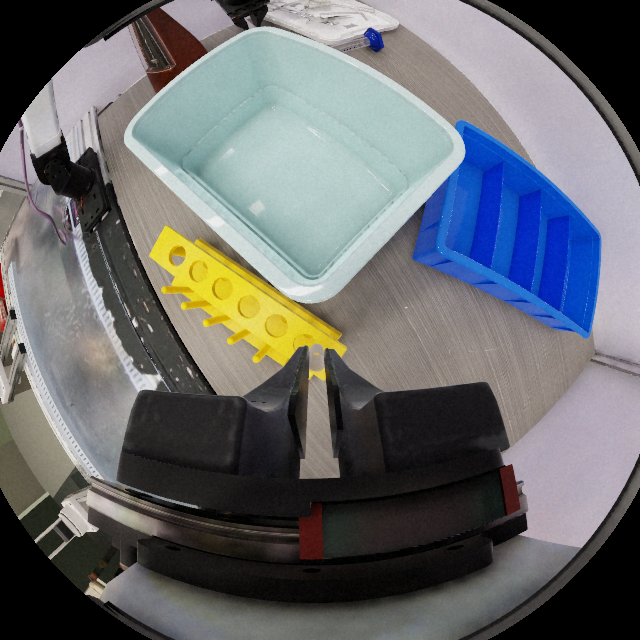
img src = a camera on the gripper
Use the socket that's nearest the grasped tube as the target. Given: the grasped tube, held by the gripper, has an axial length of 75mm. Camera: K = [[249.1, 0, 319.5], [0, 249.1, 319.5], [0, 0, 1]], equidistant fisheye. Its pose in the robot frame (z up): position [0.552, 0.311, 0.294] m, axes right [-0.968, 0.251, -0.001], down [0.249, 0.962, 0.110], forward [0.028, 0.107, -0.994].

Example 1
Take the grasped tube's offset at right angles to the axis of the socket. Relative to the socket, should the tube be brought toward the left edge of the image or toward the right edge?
It should be brought toward the left edge.

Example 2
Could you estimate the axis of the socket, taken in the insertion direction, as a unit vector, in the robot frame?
[0.00, 0.00, -1.00]

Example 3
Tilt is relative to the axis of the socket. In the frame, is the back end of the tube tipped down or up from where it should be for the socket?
up

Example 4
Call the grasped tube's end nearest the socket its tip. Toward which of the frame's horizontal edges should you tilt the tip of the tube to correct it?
Toward the top edge

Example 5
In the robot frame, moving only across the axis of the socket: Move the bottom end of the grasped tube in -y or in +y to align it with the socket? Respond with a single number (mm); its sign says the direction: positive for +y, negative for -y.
-4.5

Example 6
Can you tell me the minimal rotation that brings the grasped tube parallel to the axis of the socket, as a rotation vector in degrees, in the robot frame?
[-7, 2, 0]

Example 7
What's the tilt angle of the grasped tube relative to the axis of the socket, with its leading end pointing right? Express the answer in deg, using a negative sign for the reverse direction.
-1

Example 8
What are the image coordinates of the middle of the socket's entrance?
x=304, y=345

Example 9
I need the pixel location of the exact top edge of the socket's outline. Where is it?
x=304, y=333

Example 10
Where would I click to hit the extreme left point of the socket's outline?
x=293, y=345

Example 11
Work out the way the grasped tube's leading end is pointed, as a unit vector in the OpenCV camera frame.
[-0.01, 0.02, 1.00]

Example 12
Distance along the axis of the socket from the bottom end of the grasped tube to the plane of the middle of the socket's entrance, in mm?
Hard to tell from nearly end-on: roughly 6 to 30 mm. A side view would help.

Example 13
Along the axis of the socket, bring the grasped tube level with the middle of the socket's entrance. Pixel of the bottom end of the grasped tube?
x=316, y=347

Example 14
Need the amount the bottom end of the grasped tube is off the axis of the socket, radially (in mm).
11.2
